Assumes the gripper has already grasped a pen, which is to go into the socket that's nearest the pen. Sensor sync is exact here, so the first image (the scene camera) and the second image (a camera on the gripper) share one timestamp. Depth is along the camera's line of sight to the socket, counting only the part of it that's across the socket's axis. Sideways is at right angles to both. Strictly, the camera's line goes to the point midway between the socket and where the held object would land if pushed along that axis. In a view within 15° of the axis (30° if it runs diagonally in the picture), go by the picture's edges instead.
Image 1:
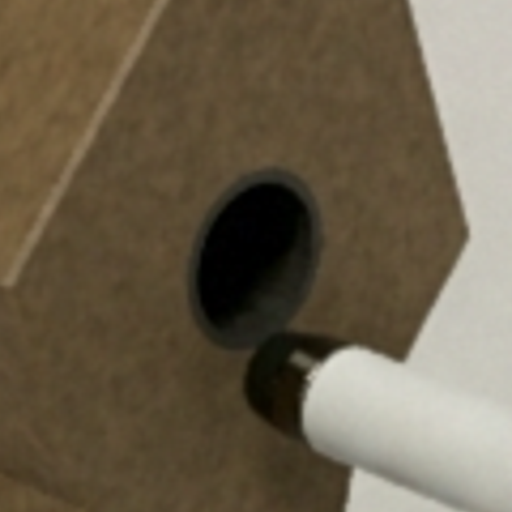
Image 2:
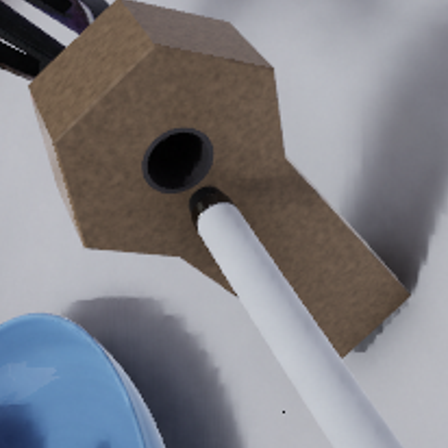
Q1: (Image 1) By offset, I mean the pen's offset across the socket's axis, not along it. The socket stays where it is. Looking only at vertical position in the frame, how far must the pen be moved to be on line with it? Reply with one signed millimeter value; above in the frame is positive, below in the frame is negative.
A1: +7.7 mm

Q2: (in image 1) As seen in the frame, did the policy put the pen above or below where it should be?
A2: Below

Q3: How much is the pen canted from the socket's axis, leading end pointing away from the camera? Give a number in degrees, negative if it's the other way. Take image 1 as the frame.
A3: 1
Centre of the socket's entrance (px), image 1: [256, 259]
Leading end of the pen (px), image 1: [260, 367]
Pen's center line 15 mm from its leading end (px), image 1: [398, 424]
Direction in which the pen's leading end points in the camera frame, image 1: [-0.76, -0.27, 0.60]
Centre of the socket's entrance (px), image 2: [178, 161]
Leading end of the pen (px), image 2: [202, 195]
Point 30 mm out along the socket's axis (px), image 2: [236, 248]
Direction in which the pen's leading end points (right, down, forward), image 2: [-0.43, -0.49, 0.75]
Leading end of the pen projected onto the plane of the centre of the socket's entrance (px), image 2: [196, 186]
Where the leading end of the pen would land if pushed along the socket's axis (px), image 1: [229, 355]

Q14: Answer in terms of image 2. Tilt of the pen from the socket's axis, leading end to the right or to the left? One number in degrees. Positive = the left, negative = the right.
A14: -1
